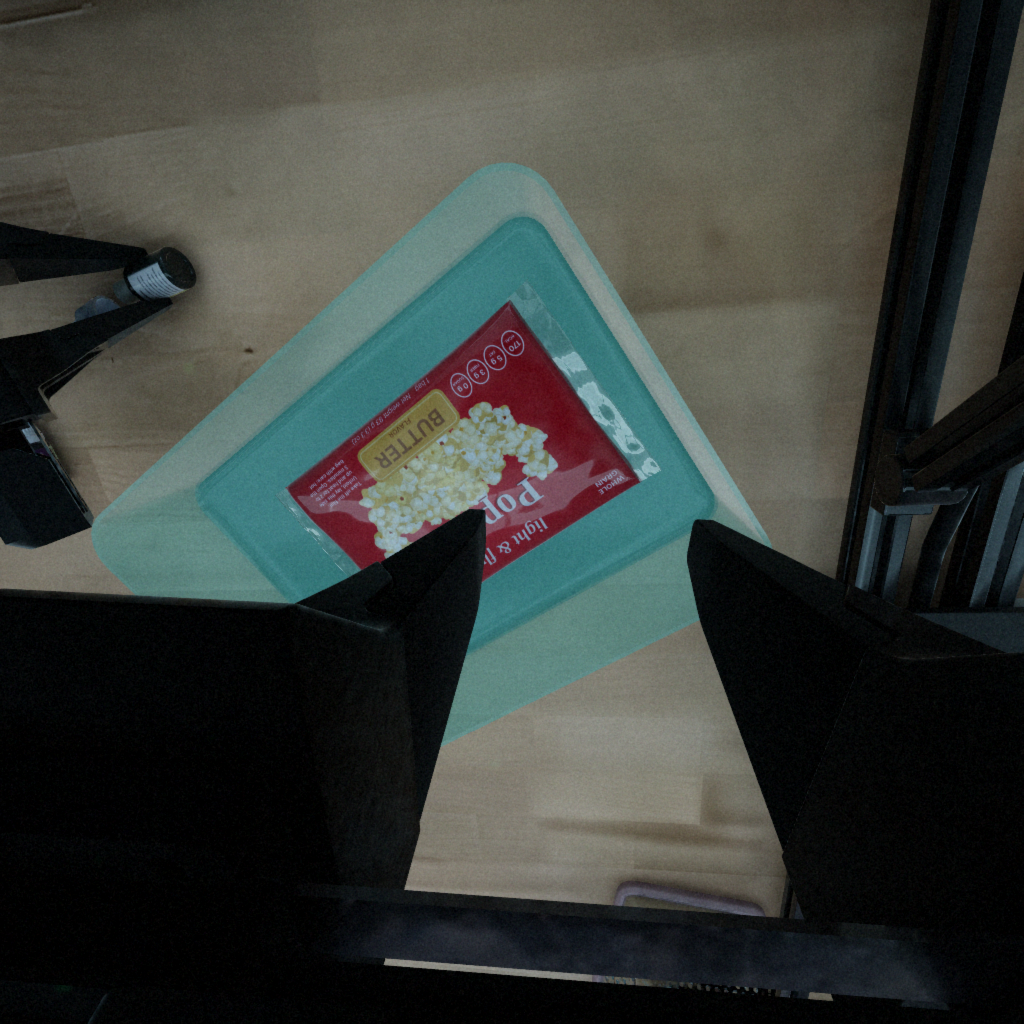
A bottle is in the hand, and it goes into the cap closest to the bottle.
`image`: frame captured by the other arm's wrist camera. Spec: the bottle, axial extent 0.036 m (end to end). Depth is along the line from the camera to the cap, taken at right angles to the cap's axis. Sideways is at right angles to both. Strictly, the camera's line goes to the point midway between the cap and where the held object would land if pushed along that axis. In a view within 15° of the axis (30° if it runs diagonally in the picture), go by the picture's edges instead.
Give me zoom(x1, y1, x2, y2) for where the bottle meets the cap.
zoom(50, 230, 180, 360)
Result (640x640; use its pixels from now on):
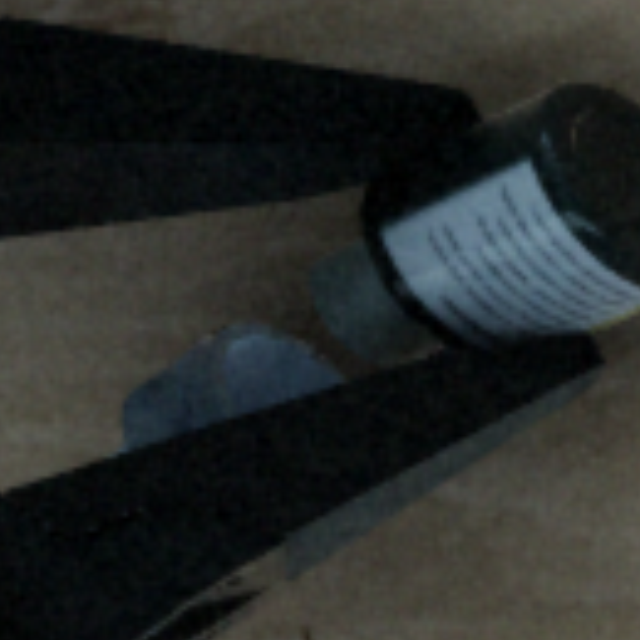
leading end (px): (364, 311)
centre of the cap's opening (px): (297, 409)
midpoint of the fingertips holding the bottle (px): (541, 244)
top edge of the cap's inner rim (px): (241, 338)
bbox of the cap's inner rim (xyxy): [224, 336, 367, 482]
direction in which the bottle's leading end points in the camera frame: [-0.93, 0.22, 0.28]
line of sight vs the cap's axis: 50°
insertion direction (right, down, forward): [-0.94, 0.26, 0.22]
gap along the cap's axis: 12.1 mm
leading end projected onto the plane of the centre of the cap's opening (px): (270, 354)
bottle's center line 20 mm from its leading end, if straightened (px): (524, 237)
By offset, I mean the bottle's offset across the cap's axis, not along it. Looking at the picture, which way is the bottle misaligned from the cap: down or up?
Up
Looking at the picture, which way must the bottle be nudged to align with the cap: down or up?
Down
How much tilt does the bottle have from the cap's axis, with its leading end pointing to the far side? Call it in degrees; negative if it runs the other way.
4
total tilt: 4°
